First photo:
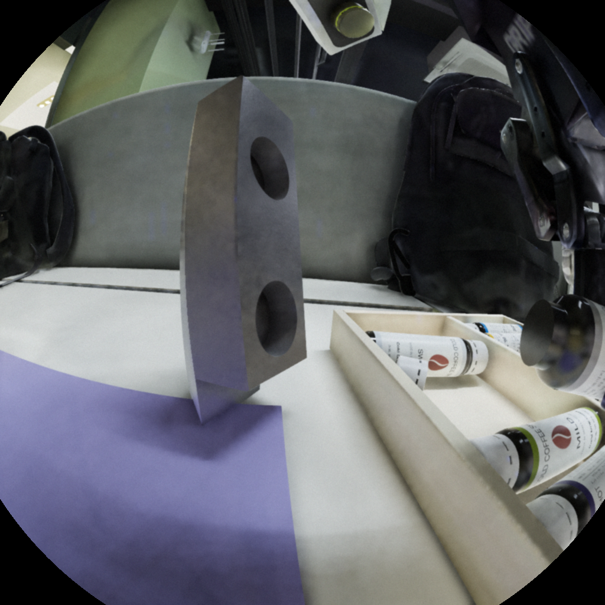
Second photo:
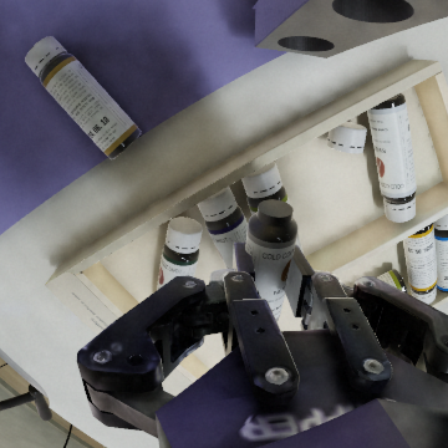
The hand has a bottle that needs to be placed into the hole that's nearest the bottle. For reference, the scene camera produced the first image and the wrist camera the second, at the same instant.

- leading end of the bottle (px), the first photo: (535, 332)
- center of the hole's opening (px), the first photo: (278, 318)
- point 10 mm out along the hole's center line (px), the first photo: (306, 318)
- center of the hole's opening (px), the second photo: (306, 44)
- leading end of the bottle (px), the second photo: (275, 208)
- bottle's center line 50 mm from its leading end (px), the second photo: (263, 289)
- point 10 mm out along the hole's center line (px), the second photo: (305, 66)
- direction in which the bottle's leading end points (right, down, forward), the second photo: [0.03, -0.85, -0.53]
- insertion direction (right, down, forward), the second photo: [0.05, -0.96, -0.27]
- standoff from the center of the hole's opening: 73.4 mm
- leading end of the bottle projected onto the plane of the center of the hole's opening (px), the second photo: (286, 43)
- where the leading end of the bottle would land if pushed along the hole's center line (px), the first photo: (266, 335)

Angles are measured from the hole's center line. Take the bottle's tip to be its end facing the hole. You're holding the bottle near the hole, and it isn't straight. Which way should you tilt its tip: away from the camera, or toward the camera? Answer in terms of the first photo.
away

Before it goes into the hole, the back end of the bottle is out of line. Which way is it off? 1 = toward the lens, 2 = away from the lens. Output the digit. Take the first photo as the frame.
2

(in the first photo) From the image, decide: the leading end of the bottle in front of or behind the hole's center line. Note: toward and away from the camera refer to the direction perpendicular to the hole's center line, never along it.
in front

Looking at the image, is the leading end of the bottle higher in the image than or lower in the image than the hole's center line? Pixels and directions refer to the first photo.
lower

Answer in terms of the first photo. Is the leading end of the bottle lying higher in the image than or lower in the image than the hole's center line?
lower

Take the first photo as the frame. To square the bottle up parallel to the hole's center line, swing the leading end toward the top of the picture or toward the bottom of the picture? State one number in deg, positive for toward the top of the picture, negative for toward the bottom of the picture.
-16
